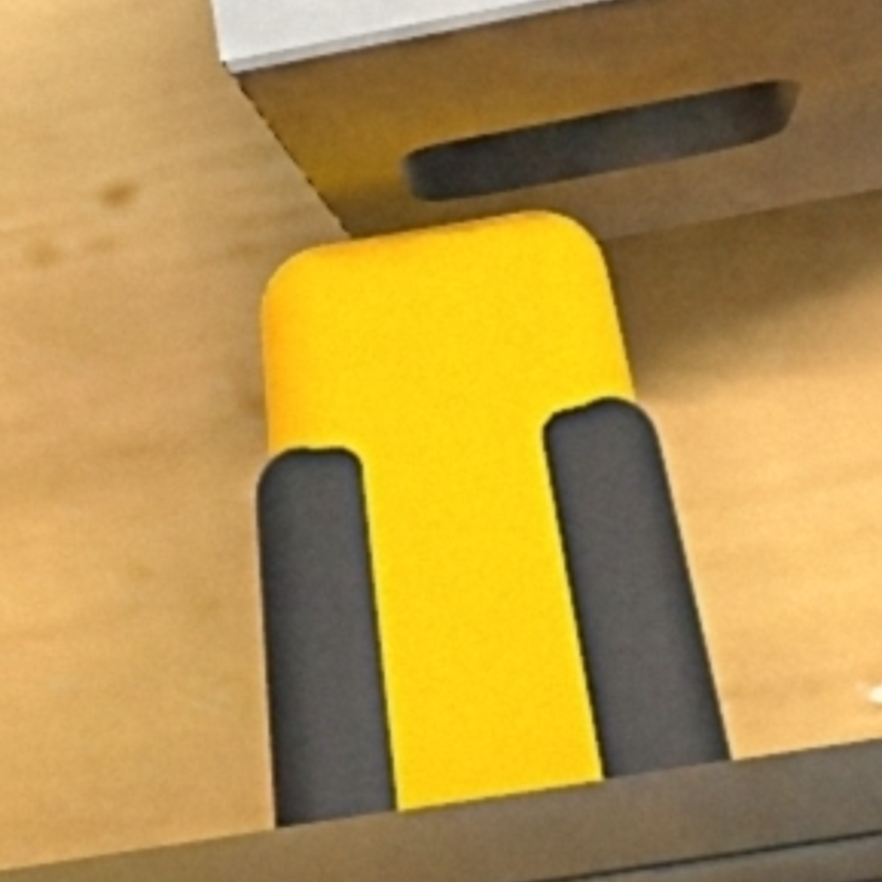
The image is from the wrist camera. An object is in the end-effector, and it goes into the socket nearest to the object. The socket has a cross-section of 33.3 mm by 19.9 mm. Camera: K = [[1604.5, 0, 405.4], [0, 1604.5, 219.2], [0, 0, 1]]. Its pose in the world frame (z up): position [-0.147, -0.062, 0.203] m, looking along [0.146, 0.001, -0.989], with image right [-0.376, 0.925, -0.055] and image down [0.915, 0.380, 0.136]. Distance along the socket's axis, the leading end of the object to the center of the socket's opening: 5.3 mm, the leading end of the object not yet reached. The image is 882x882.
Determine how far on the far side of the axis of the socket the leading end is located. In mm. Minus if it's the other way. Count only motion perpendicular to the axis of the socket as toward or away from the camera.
8.3
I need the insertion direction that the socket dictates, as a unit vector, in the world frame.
[-0.78, -0.51, -0.35]
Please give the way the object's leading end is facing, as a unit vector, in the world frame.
[-0.61, -0.41, -0.68]
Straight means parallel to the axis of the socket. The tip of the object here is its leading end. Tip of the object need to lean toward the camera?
Yes
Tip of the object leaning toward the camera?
No
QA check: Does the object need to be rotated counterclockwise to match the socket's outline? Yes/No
Yes
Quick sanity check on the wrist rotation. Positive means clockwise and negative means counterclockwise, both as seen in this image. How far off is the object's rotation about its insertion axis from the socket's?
2°
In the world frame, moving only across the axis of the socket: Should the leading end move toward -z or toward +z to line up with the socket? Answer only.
+z
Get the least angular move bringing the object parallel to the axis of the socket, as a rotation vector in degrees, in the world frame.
[-12, 19, 0]
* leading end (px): (429, 259)
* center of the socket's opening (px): (598, 145)
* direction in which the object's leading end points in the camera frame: [-0.11, -0.80, 0.59]
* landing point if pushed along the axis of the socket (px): (419, 203)
